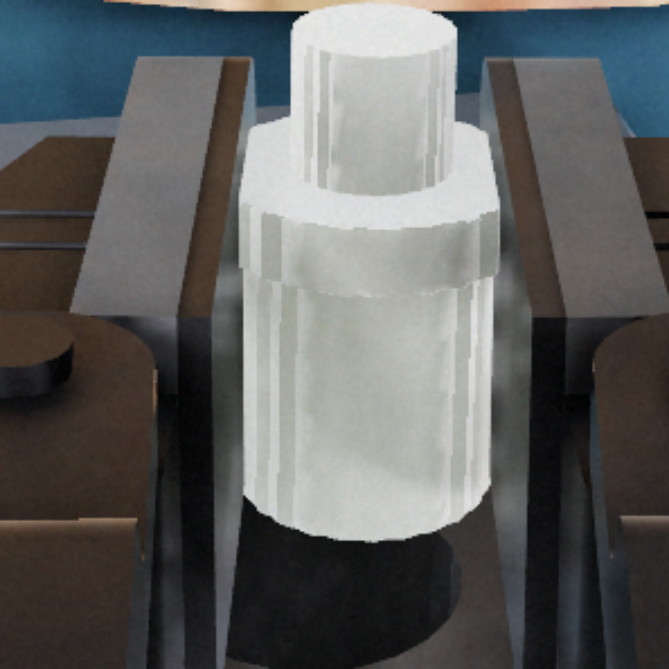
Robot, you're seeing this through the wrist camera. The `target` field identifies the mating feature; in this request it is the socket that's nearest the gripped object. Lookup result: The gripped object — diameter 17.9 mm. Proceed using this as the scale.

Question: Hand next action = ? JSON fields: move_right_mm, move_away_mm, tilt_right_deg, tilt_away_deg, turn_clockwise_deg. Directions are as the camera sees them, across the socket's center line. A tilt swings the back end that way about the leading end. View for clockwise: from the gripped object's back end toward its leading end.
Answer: {"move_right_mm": -3.1, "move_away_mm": 5.1, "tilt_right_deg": 0, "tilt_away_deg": -5, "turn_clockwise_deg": 0}
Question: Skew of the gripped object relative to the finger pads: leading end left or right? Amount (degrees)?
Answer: 1.1° left
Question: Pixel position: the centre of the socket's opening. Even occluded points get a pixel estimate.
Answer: x=308, y=574
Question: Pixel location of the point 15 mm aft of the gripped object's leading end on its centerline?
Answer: x=369, y=245
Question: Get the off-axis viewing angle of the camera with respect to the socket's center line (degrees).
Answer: 54.5
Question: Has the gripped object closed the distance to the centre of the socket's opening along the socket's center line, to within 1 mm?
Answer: no
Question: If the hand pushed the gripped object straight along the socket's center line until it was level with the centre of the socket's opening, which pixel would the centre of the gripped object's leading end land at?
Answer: x=358, y=627
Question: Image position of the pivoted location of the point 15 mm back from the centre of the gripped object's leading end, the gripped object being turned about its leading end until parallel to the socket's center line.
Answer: x=371, y=256
